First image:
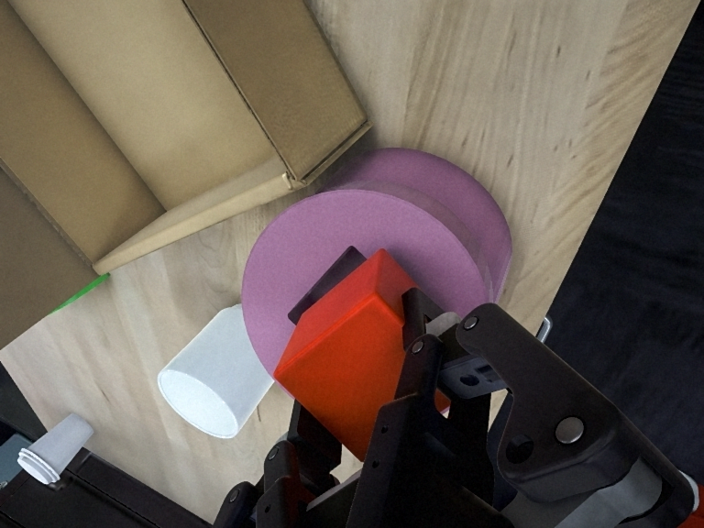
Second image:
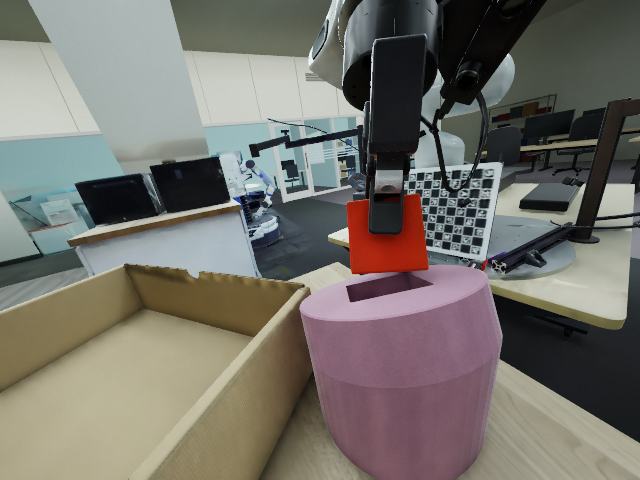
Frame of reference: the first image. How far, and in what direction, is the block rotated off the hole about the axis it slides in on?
7 degrees clockwise
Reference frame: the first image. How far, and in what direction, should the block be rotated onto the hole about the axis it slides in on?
7 degrees counterclockwise
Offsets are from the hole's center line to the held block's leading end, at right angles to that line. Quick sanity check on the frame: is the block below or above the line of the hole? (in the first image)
Above
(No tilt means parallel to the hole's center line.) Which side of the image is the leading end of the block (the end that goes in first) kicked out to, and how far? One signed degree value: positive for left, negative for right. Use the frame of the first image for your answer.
11°
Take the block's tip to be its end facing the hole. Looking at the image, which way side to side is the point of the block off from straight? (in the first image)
Left
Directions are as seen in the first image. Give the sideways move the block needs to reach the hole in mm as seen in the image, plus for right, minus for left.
-12.5 mm
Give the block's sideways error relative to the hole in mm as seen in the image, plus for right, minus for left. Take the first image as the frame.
+12.5 mm
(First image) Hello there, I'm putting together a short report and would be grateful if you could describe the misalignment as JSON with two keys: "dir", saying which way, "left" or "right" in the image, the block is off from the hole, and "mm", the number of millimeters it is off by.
{"dir": "right", "mm": 12.5}
